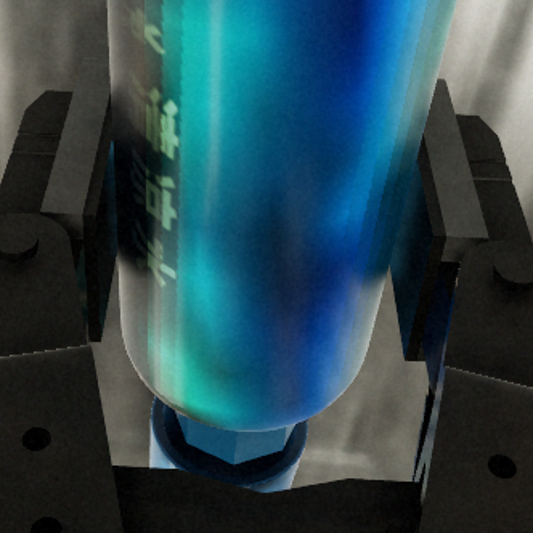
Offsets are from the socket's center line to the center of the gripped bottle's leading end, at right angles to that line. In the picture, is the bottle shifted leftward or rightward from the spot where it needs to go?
It's shifted rightward.

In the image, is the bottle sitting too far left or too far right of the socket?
Right

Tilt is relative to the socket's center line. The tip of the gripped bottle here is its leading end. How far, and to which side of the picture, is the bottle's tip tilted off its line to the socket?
2° to the right

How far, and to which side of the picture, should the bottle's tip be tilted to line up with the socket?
2° to the left

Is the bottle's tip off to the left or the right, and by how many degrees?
The right, 2°

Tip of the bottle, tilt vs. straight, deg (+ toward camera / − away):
-7°

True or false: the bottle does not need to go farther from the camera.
False
